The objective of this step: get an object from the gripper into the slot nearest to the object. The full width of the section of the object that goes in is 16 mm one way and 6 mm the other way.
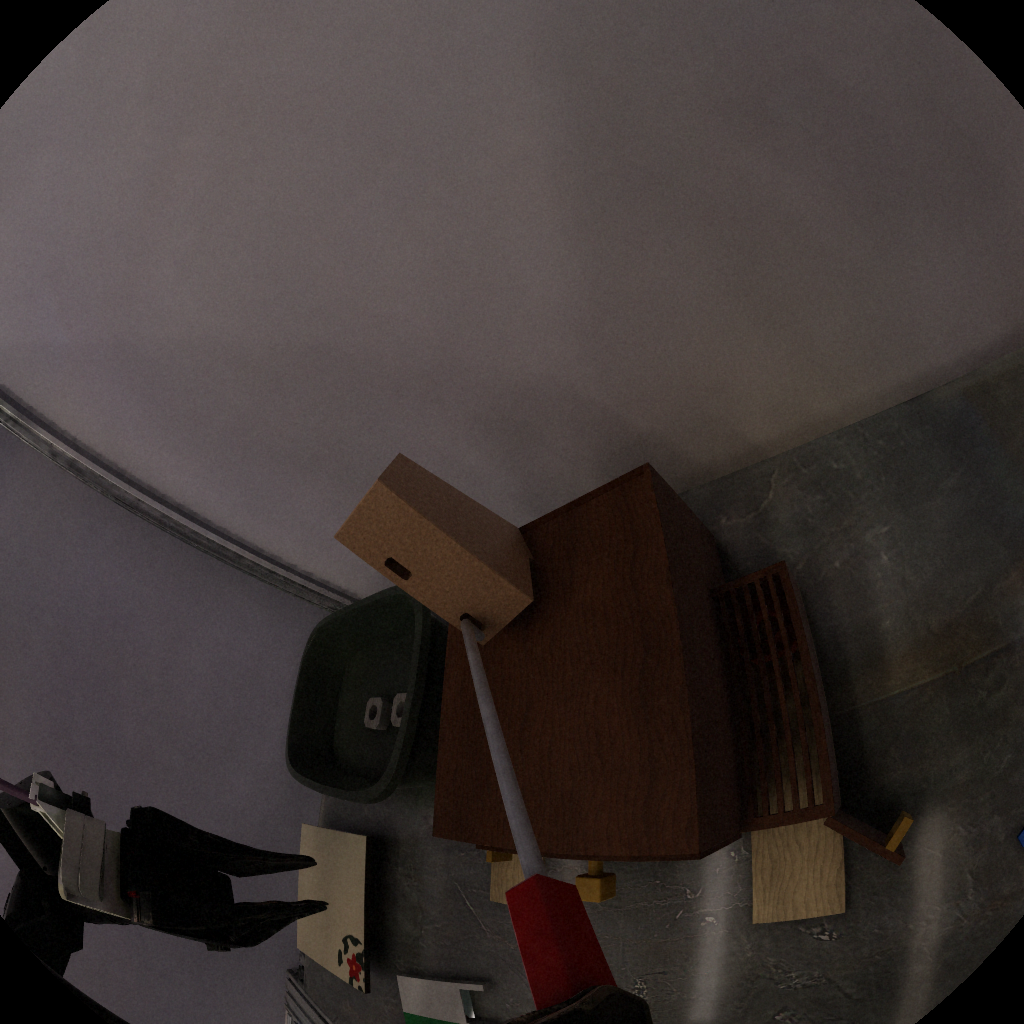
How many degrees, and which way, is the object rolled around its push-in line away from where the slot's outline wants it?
5.2° clockwise.
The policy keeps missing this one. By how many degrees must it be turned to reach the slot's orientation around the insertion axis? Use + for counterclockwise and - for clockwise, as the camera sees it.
5.2°
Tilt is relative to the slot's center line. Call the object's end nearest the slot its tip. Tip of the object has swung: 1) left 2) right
1
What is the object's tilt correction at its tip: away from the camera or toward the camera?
The tip needs 10.3° toward the camera.
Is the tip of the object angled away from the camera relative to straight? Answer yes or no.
yes
